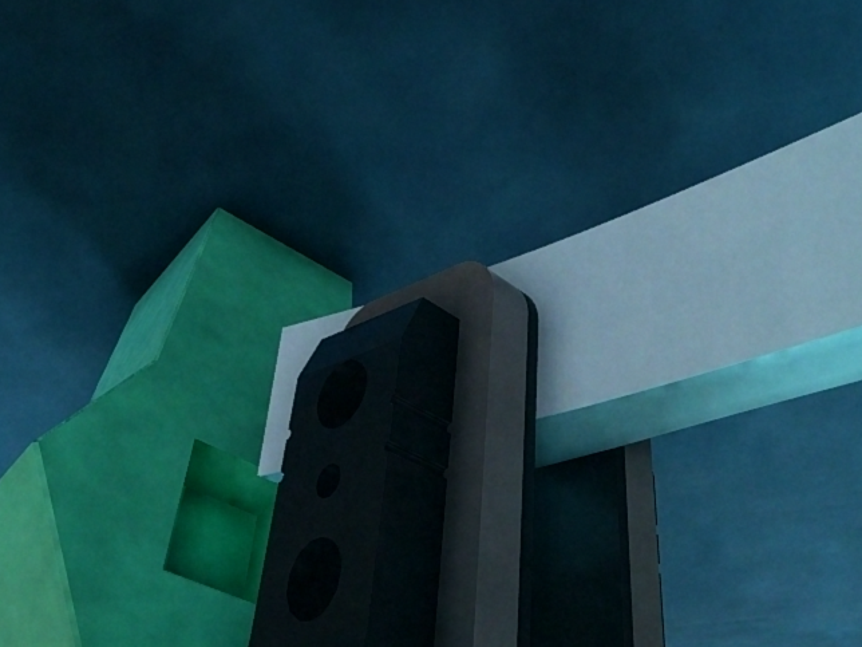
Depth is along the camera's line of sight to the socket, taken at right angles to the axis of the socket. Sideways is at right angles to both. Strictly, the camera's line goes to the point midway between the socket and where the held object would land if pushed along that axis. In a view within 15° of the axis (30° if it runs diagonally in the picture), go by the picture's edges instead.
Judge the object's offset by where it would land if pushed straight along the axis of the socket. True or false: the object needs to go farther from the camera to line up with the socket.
True

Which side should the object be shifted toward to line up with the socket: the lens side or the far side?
the far side

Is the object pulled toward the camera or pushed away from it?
pulled

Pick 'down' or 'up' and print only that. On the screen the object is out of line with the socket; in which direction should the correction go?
down

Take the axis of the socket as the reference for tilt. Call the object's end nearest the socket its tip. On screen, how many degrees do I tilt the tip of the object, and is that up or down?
14°, down

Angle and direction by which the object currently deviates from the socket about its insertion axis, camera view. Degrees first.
8° counterclockwise
